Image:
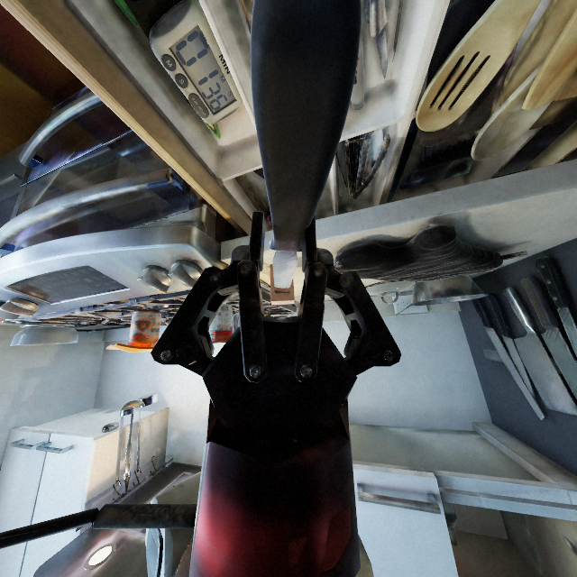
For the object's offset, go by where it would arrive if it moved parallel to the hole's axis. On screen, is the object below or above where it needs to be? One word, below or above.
below
